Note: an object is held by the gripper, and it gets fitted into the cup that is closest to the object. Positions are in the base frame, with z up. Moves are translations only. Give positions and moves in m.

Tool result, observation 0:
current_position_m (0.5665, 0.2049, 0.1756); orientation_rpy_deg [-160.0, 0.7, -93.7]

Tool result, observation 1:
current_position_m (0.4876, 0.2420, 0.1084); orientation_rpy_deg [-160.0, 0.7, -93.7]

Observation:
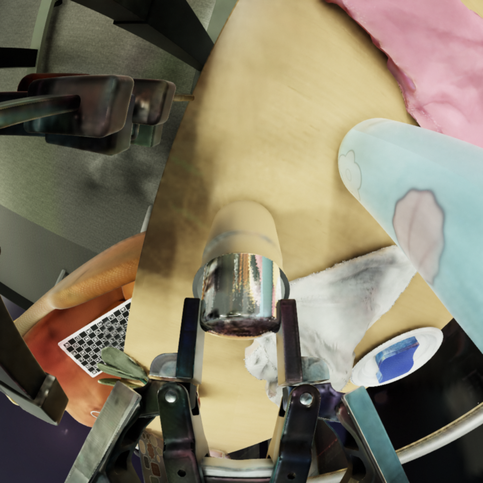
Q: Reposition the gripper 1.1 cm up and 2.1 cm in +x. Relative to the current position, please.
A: (0.0210, 0.0000, 0.0110)
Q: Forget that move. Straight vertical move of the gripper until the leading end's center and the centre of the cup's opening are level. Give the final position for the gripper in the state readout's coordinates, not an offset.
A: (0.4876, 0.2420, 0.0990)
